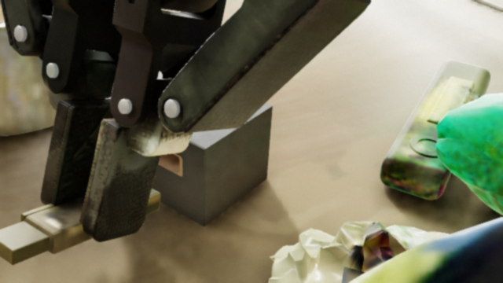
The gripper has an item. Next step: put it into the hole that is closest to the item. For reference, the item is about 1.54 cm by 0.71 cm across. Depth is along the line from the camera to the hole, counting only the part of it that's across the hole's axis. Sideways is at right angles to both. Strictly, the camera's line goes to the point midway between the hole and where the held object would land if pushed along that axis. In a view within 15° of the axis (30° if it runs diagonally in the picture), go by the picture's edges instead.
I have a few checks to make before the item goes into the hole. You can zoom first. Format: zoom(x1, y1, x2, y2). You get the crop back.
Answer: zoom(0, 23, 260, 283)
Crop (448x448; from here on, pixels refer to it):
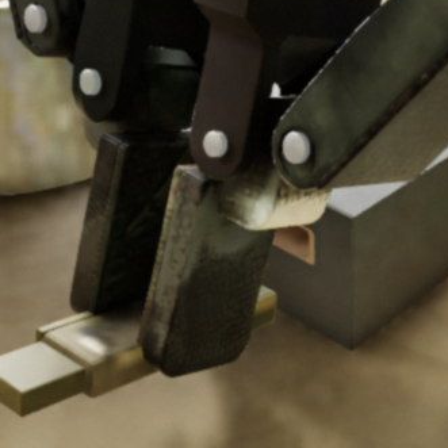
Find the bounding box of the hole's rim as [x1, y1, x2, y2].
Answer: [252, 201, 309, 261]
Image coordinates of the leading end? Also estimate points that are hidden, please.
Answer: (250, 293)
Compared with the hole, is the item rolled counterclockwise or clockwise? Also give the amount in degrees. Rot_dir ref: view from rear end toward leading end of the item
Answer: Counterclockwise, 3°
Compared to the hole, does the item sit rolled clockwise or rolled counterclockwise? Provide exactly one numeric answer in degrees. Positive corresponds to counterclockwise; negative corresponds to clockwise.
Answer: 3
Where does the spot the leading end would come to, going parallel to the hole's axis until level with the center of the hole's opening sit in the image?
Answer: (299, 261)
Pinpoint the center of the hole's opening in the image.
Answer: (280, 231)
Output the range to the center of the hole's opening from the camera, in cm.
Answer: 22.7 cm
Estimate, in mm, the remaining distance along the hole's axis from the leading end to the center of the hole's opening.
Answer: 14.2 mm
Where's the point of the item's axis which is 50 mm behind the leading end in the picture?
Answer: (31, 376)
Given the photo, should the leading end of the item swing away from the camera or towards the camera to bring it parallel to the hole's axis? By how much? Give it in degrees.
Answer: Towards, 9°
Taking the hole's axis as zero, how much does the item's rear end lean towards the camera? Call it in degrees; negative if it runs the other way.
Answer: 9
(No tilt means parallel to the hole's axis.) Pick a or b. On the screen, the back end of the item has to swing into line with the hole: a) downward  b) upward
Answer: a
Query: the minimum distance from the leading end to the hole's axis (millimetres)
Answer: 7.3 mm
